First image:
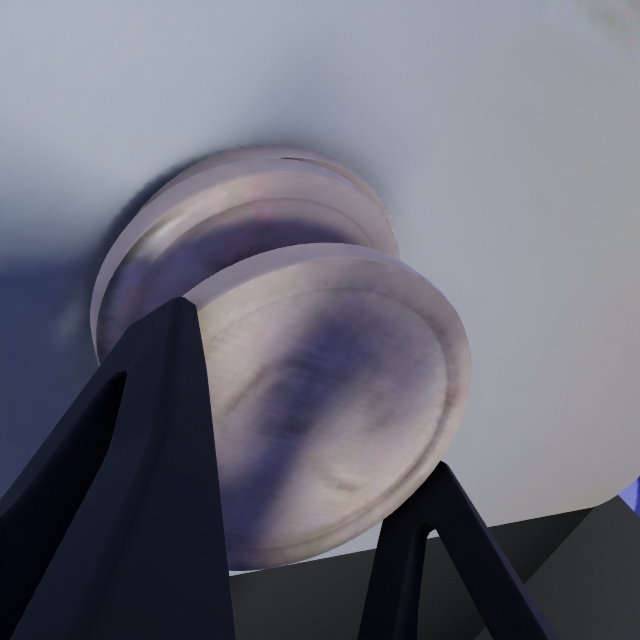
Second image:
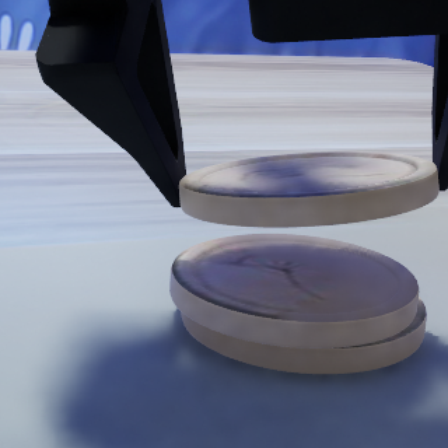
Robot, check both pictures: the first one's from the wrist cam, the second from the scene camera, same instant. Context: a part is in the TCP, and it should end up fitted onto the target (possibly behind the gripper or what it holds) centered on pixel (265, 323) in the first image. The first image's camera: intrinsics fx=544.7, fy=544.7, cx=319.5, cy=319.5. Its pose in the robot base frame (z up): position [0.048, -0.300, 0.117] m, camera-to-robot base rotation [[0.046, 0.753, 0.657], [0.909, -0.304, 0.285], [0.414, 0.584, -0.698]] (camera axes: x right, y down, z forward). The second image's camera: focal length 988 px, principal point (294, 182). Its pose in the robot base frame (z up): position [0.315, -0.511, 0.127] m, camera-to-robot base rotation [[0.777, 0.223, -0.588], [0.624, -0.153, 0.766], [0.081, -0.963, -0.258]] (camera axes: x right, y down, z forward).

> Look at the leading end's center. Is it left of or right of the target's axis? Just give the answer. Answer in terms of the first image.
left
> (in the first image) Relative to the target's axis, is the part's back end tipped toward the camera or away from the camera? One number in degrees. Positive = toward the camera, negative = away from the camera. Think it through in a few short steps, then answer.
Leading end at (298, 410)
10 mm back along its center line: (315, 439)
If it were straight, that would be at (317, 444)
The difference has a component of 4.4 px toward the camera
At about 2.74 px/mm, that's 4.4 / 2.74 = 1.6 mm
Its back end leans asin(1.6 / 10) = 9° that way, so its leading end points away from the camera
Final answer: 9
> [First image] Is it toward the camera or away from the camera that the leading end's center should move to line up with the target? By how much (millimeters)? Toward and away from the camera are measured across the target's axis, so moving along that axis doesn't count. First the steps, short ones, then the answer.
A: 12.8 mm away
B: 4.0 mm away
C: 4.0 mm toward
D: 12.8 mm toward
The first image: leading end at (298, 410), target at (265, 323)
The second image: leading end at (309, 199), target at (295, 271)
Let g be the gap along the axis, d the offset away from the first image's camera, and s the offset to the right in the first image
s ≈ -3.3 mm
In the first image it looks 20.2 mm out along the axis: 0.68 g + 0.73 d + 0.01 s = 20.2
In the second image it looks 22.4 mm out along the axis: 0.94 g - 0.13 d + 0.32 s = 22.4
Solving: g = 25.5 mm, d = 4.0 mm
Final answer: C
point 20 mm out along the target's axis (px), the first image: (296, 376)
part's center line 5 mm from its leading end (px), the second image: (308, 183)
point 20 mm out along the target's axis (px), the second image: (300, 211)
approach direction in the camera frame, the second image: [-0.08, 0.96, 0.26]
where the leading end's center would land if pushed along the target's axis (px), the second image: (302, 277)
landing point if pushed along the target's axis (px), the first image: (259, 340)
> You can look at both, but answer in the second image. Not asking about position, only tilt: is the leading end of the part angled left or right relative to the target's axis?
right
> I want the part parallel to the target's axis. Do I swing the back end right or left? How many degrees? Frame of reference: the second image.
right, 8°
